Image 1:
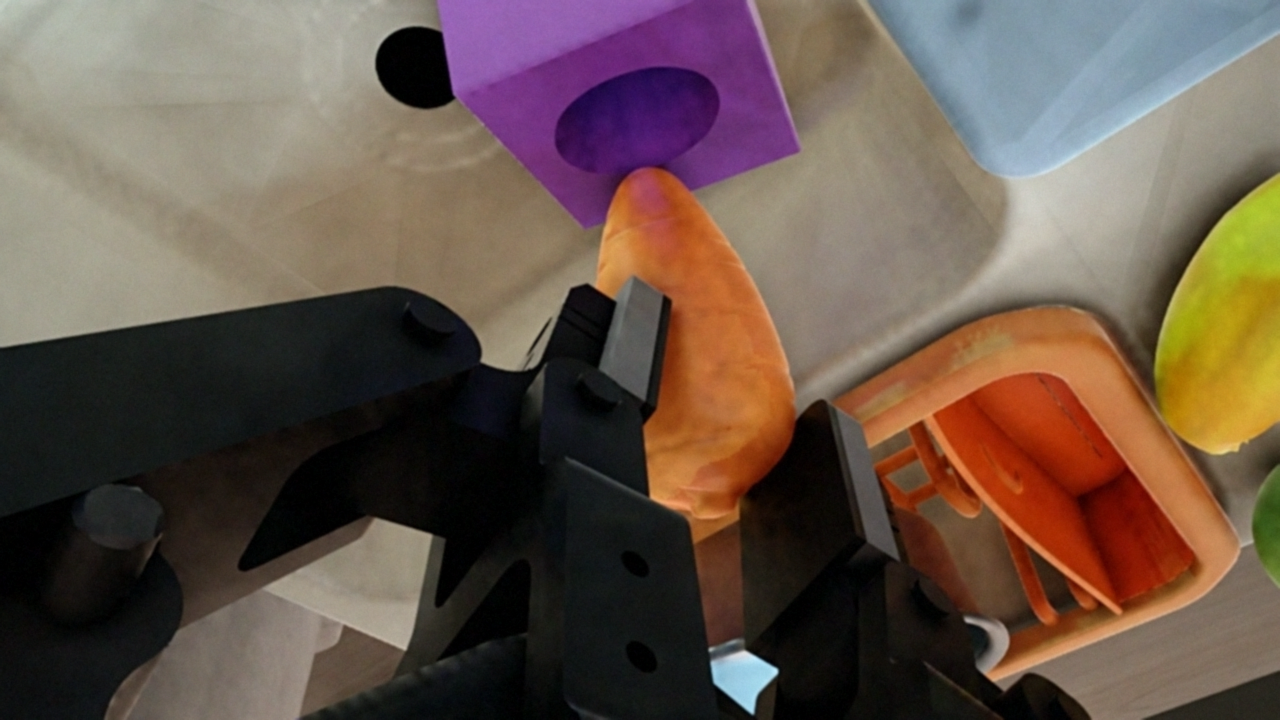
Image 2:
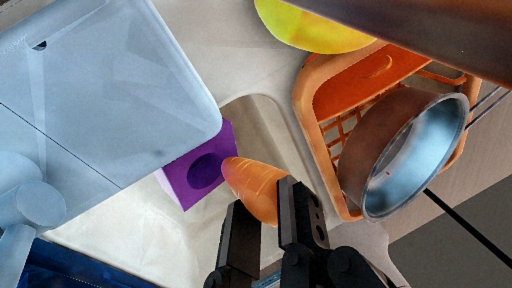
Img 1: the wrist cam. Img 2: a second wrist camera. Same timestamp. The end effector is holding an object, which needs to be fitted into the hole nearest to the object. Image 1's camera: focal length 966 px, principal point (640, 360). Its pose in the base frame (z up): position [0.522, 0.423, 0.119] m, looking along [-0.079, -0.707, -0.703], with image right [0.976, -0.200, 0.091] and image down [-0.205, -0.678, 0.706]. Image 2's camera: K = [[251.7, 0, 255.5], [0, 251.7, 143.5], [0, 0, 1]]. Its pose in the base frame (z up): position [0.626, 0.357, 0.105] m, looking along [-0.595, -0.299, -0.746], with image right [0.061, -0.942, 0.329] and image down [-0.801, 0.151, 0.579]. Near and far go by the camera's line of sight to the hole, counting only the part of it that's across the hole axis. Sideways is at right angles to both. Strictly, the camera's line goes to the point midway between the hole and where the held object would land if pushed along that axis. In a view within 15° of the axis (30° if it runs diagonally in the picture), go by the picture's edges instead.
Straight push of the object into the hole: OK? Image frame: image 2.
Not yet. Tilt the object's back end 2.3 deg down in the image and 3.5 deg toward the camera, pivoting on its leading end. Move the object 11.1 mm down in the image and 8.4 mm toward the camera. Then push it straight in.
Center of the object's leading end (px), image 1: (646, 172)
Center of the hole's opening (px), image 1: (638, 124)
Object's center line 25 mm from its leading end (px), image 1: (675, 309)
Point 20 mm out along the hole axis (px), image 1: (666, 237)
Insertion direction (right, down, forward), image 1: [-0.21, -0.92, 0.34]
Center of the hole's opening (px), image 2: (206, 171)
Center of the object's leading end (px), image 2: (224, 162)
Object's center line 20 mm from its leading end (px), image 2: (246, 177)
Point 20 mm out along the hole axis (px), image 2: (226, 188)
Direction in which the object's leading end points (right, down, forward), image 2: [-0.75, -0.42, 0.51]
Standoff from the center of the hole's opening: 0.3 mm
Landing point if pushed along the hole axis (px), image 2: (223, 162)
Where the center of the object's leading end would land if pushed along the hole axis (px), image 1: (645, 170)
